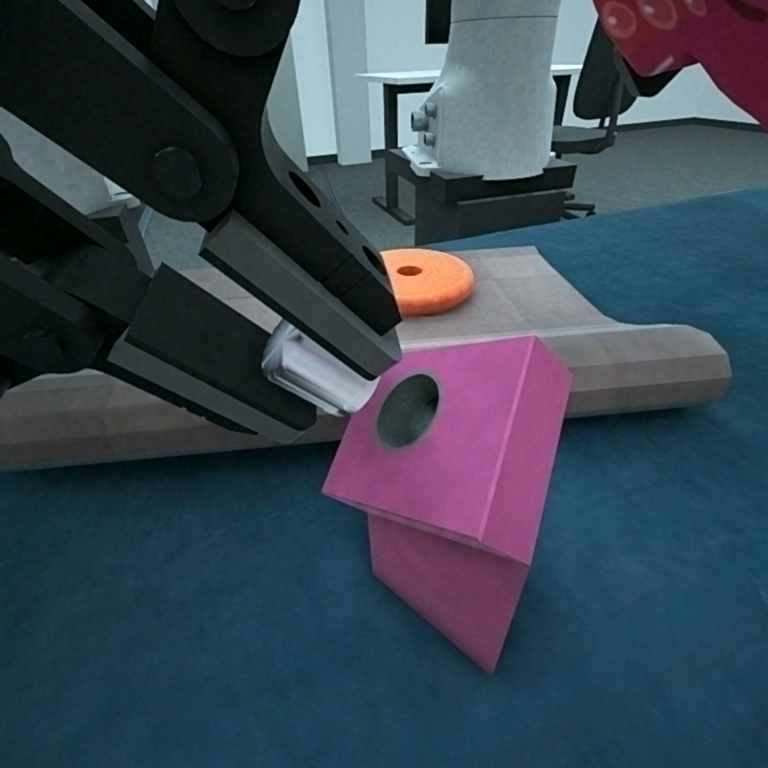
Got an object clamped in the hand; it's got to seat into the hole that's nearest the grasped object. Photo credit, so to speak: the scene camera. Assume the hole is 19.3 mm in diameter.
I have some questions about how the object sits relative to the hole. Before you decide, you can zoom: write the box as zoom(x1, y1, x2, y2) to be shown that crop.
zoom(240, 260, 520, 540)
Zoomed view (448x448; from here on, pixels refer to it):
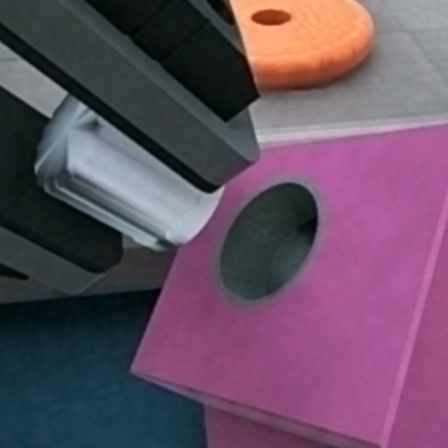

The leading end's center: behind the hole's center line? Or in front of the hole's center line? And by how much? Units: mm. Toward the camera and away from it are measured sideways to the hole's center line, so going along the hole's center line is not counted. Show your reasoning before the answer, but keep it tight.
Leading end at [182, 191], hole at [266, 239]
Gap along the axis ≈ 17.3 mm
Pushed straight in, it lands at [268, 247]
Its miss has a component of 5.6 px toward the viewer
Scale that way ≈ 4.21 px/mm
Offset = 5.6 / 4.21 = 1.3 mm
Answer: 1.3 mm in front

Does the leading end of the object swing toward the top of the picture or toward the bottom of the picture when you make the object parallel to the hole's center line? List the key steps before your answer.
Leading end at [182, 191]
10 mm back along its center line: [122, 158]
If it were straight, that would be at [123, 153]
The difference has a component of 4.3 px toward the bottom of the picture
At about 8.07 px/mm, that's 4.3 / 8.07 = 0.5 mm
Its rear end leans asin(0.5 / 10) = 3° that way, so its leading end points toward the top of the picture
Answer: Down

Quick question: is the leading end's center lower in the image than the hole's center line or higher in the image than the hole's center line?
Lower

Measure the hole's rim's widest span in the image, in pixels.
130

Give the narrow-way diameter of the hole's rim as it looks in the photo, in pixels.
80

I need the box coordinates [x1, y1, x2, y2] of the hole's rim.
[220, 182, 318, 299]

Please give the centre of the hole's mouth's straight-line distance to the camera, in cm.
10.1 cm

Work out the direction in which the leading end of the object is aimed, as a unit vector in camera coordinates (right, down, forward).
[0.70, 0.41, 0.59]

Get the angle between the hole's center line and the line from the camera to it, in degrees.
52
